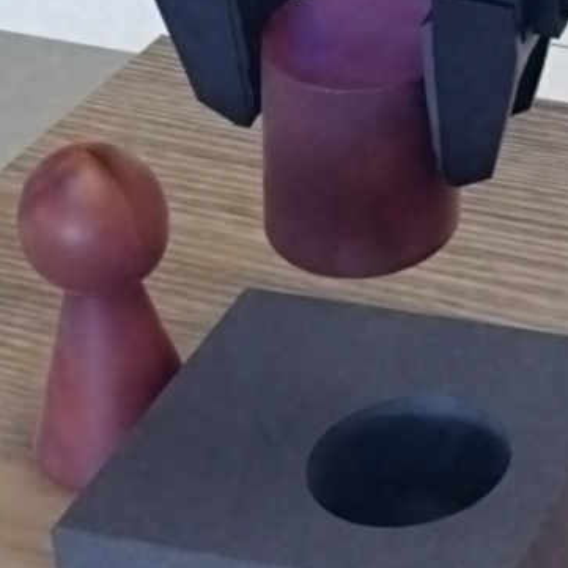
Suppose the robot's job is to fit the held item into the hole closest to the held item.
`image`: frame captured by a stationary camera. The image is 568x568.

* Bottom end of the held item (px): [362, 218]
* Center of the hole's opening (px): [409, 459]
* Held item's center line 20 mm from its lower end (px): [363, 126]
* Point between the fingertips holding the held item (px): [368, 120]
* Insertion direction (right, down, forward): [0.03, 0.83, 0.56]
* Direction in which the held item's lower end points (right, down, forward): [-0.05, 0.79, 0.60]

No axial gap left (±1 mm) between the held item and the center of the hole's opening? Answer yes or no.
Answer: No
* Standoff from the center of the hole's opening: 0.0550 m
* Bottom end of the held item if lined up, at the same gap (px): [390, 215]
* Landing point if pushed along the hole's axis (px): [382, 462]

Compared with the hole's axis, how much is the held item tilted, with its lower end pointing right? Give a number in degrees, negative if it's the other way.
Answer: -5

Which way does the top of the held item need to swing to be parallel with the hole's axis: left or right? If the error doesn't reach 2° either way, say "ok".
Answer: Left

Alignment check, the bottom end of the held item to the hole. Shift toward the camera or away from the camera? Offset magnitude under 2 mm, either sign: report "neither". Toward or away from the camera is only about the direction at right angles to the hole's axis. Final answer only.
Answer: neither

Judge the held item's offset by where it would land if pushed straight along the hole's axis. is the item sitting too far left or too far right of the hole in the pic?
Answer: too far left

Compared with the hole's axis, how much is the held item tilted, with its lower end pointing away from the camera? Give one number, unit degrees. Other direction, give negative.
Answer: 3

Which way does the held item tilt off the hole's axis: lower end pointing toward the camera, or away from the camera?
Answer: Away
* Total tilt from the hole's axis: 6°
